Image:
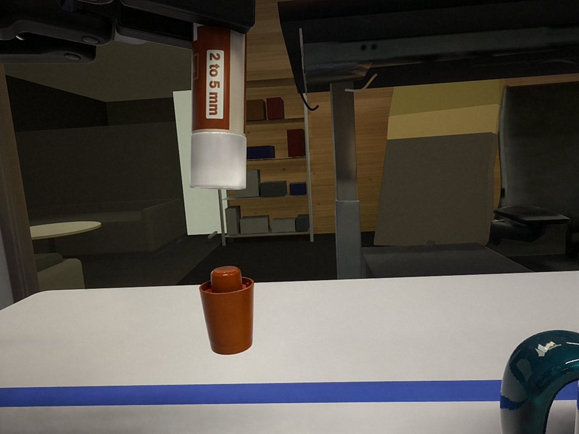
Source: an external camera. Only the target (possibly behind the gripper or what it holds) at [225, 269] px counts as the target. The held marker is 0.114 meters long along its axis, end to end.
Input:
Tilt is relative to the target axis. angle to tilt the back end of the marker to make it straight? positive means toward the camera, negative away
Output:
+6°
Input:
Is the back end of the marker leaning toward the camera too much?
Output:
No
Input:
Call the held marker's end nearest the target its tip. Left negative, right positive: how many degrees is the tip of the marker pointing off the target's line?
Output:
-5°
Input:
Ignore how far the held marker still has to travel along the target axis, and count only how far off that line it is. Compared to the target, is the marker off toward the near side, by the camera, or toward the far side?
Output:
Toward the near side, 4.2 mm.
